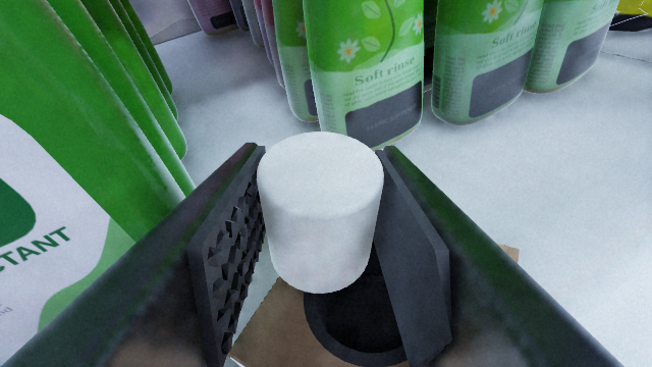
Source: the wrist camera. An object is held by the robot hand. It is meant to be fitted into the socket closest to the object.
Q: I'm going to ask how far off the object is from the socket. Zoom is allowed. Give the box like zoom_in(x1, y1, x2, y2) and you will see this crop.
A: zoom_in(170, 47, 490, 367)
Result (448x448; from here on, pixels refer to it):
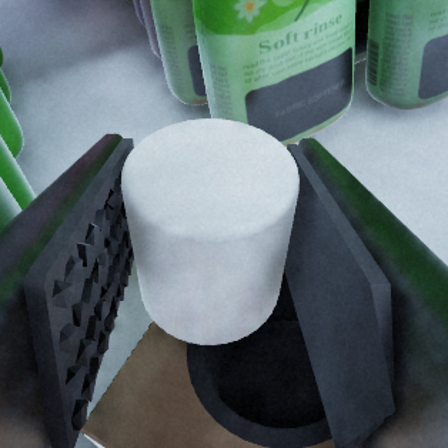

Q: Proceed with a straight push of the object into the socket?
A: Not yet. Swing the object's rear end 10° left and 3° farther from the camera, pivoting on its lower end. Shift the object 11.4 mm right and 15.4 mm closer to the camera. Then push it straight in.

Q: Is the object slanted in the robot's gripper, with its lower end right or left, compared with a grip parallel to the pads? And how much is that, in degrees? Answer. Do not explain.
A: 1° right

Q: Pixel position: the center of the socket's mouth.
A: (279, 341)

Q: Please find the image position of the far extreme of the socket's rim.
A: (260, 277)

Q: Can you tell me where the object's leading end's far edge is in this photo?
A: (200, 229)

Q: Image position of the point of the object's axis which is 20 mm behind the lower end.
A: (210, 222)

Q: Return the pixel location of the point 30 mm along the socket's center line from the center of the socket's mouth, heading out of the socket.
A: (265, 247)

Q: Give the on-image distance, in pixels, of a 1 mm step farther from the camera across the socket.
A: 4.7

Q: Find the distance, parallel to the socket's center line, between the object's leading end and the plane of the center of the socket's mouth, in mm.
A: 4.0 mm

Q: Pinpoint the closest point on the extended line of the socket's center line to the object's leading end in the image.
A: (278, 331)

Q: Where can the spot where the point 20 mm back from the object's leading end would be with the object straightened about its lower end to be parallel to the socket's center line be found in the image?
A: (191, 221)

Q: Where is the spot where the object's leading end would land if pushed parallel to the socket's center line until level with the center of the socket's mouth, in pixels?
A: (213, 291)

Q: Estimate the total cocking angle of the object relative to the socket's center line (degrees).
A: 11
